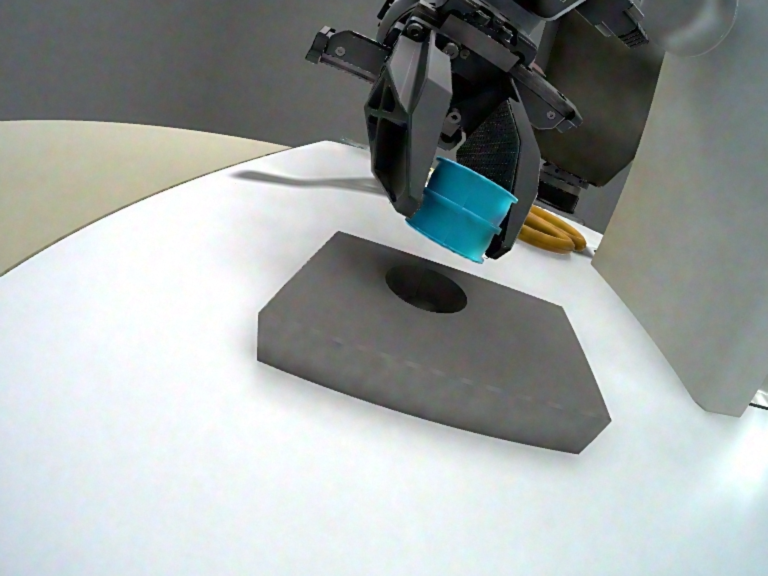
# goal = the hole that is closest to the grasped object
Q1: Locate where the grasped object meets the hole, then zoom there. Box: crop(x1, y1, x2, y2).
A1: crop(330, 180, 530, 380)
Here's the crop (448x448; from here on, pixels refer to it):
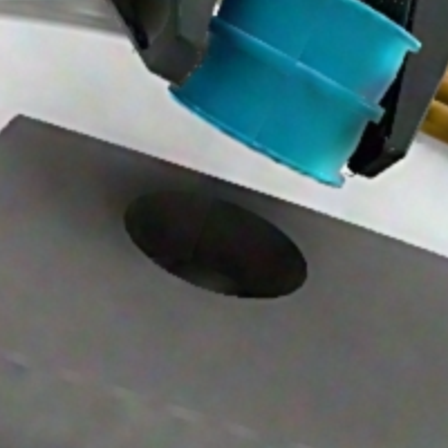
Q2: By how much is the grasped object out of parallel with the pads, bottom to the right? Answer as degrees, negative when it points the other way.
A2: -0.6
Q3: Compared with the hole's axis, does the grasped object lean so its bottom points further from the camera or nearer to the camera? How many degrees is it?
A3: 11.6° nearer
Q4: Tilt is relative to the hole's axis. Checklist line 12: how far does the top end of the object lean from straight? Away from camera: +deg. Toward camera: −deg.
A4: 11.6°
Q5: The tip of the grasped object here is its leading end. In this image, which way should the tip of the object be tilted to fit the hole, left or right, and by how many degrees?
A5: Right, 8.6 degrees
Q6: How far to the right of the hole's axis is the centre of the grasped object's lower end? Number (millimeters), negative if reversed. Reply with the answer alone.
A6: 0.0
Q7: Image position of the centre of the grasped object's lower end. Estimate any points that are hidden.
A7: (255, 135)
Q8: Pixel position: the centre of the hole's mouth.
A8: (217, 239)
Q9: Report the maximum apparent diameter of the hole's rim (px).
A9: 194
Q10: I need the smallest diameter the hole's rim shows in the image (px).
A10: 90
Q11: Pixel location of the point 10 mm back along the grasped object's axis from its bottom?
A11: (301, 50)
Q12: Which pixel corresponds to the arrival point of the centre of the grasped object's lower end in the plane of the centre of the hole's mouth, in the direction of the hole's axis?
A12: (217, 239)
